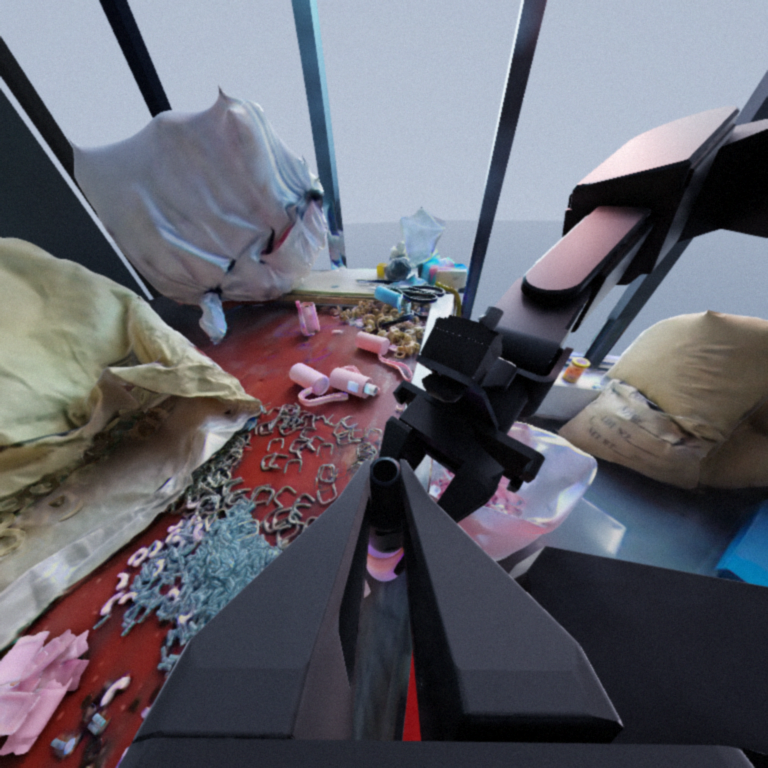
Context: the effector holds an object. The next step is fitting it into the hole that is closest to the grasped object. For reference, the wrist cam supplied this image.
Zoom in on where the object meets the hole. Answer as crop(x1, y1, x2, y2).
crop(310, 450, 480, 620)
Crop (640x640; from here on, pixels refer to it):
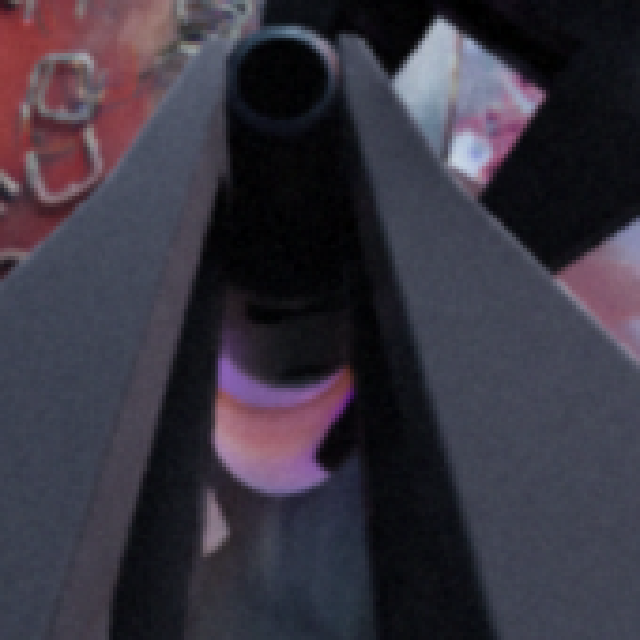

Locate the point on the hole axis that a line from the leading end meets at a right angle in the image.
(271, 276)

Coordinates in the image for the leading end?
(288, 281)

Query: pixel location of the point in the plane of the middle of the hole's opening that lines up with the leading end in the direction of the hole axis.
(289, 299)

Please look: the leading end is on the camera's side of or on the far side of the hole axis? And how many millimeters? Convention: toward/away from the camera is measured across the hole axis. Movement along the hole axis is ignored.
0.8 mm to the camera's side

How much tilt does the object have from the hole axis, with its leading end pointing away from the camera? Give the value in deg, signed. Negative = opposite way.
-4.2

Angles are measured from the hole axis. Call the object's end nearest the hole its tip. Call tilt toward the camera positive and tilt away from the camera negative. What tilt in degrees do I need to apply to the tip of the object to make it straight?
-4.2°

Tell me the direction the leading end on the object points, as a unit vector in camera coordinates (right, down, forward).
[0.02, 0.81, 0.59]

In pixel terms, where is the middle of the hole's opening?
(273, 295)

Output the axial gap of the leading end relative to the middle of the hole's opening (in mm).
8.4
